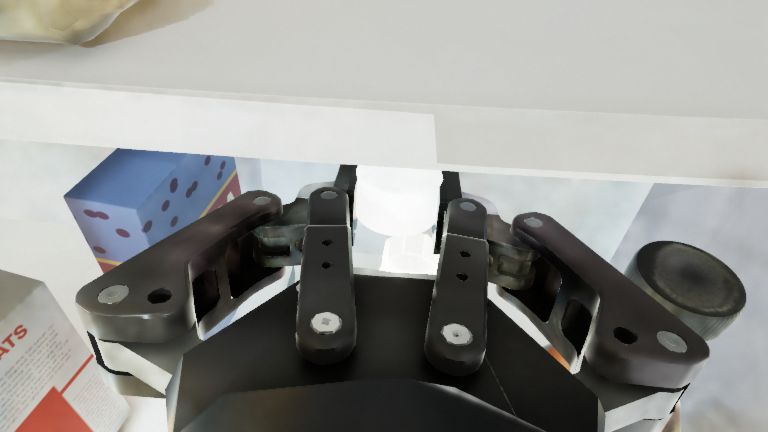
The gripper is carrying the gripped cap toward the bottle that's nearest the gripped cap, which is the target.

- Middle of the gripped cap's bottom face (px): [395, 210]
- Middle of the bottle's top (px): [412, 252]

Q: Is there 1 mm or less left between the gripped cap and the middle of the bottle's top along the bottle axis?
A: No
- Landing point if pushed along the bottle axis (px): [391, 255]
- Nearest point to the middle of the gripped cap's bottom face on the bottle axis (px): [419, 207]
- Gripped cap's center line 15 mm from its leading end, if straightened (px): [399, 177]

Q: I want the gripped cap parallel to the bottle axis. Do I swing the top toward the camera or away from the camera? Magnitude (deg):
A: Toward, 6 degrees

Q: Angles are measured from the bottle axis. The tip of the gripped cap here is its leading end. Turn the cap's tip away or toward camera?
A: away

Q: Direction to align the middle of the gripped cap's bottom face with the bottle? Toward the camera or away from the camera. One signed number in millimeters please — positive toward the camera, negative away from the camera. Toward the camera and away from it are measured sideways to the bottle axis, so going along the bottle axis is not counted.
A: -3.1

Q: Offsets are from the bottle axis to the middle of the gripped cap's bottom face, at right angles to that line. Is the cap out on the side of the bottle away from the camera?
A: No
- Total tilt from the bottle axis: 6 degrees
